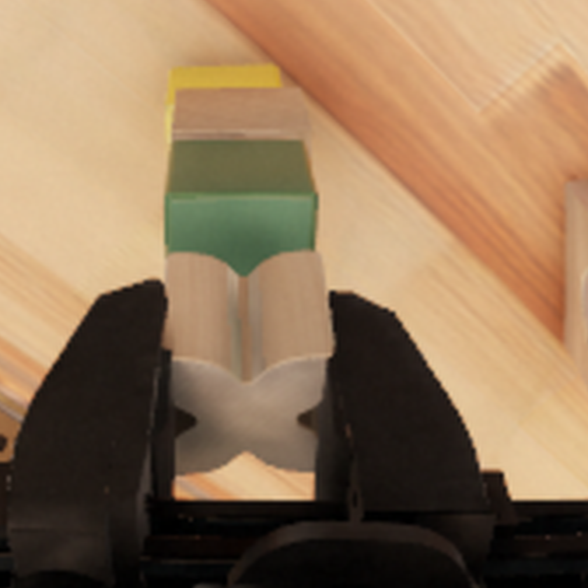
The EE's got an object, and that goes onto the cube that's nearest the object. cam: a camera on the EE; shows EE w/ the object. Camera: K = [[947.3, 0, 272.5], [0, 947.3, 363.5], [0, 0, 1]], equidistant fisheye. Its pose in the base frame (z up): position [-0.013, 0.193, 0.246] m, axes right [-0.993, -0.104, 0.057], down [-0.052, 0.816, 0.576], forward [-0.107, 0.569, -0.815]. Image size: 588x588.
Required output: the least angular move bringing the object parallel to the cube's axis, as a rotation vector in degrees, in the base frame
[8, 0, 0]

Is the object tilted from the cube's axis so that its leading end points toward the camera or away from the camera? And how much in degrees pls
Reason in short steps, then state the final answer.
If it were straight, the object would be seen about 32° from end-on
It's seen about 40° from end-on
Its back end leans 40 - 32 = 8° away from the camera, so its leading end points toward the camera
Answer: Toward, 8°

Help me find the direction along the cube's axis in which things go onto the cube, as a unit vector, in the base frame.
[0.00, 0.00, -1.00]

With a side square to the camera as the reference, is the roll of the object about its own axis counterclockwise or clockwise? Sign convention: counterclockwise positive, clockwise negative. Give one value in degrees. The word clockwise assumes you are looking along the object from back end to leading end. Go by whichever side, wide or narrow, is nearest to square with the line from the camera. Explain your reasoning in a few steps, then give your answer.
Across its leading end, its midline runs from (166, 311) to (319, 309)
Square to the camera, that would run from (166, 312) to (319, 308)
So it's rolled about 1° clockwise
Answer: -1

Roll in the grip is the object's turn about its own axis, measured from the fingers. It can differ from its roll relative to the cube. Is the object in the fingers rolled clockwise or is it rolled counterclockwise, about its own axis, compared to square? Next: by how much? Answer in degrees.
Counterclockwise, 2°

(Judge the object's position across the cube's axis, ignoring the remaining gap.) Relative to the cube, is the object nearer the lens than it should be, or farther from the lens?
Nearer
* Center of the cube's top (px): (240, 263)
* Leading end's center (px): (242, 310)
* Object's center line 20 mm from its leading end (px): (245, 398)
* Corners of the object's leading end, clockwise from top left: (161, 251), (322, 248), (315, 363), (170, 366)
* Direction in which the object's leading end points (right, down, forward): [-0.04, -0.68, 0.73]
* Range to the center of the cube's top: 18.0 cm
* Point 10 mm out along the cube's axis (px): (242, 290)
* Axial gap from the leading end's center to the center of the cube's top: 28.4 mm
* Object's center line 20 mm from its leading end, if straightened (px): (247, 384)
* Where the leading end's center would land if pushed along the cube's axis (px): (238, 229)
